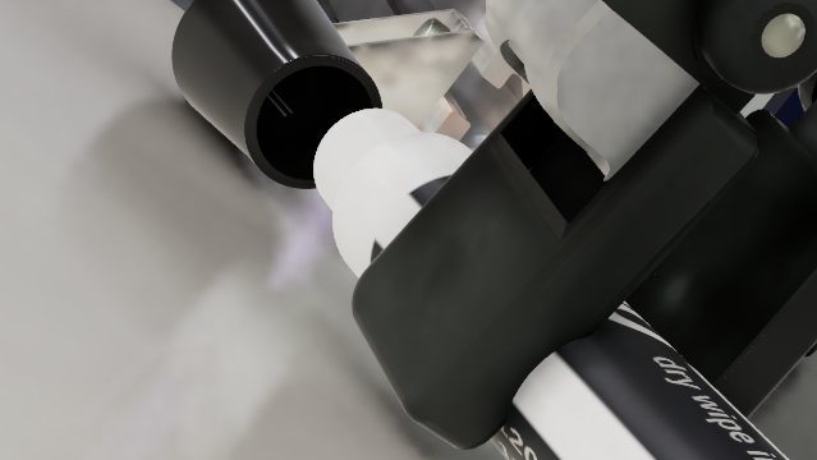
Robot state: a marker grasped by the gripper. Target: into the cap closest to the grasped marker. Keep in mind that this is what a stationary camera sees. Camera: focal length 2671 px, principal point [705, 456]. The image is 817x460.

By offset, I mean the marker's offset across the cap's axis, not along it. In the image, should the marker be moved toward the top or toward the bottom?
Bottom
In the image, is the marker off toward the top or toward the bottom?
Top
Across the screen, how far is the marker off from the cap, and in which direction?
1 mm to the right
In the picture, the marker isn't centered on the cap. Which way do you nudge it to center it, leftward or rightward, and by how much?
Leftward, 1 mm
